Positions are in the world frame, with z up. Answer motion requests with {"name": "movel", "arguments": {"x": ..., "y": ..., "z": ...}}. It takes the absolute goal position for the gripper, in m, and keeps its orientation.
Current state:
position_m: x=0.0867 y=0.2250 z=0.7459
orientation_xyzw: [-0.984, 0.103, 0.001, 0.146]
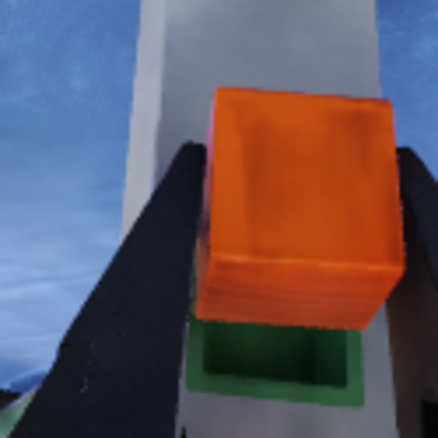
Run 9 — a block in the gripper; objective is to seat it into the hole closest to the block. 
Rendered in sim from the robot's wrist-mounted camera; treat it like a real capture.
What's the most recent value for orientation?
[-0.984, 0.103, 0.001, 0.146]
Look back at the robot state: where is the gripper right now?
x=0.0867 y=0.2250 z=0.7459
